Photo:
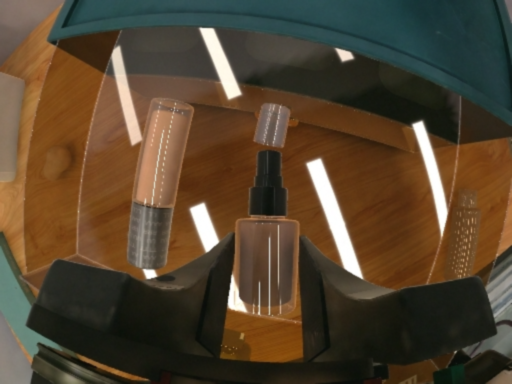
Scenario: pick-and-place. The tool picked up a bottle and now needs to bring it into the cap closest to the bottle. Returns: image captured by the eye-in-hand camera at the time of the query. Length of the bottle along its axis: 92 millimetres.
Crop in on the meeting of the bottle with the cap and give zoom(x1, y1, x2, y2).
zoom(210, 110, 350, 250)
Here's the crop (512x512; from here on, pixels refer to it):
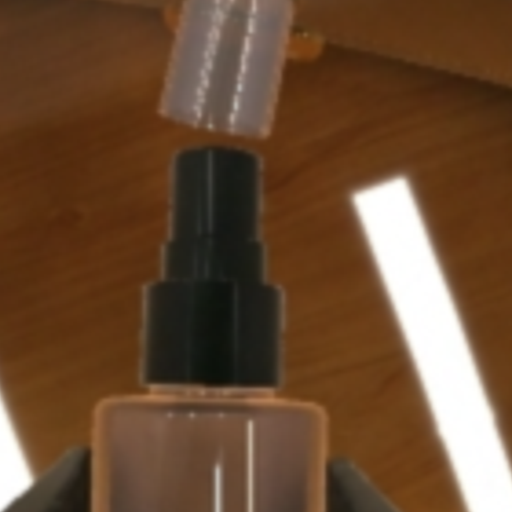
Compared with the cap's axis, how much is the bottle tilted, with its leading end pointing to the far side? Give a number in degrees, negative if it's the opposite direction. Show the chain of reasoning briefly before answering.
If it were straight, the bottle would be seen about 85° from end-on
It's seen about 75° from end-on
Its rear end leans 85 - 75 = 10° to the near side, so its leading end points to the far side
Answer: 10
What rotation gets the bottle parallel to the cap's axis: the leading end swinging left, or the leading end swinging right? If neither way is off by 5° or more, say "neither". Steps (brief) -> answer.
Leading end at (216, 156)
50 mm back along its center line: (209, 465)
If it were straight, that would be at (153, 451)
The difference has a component of 55.2 px right
At about 6.13 px/mm, that's 55.2 / 6.13 = 9.0 mm
Its rear end leans asin(9.0 / 50) = 10° that way, so its leading end points left
Answer: Right
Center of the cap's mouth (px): (214, 123)
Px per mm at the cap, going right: 5.8
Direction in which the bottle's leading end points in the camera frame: [0.03, -0.99, 0.11]
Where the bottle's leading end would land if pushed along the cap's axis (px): (224, 120)
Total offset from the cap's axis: 7.0 mm
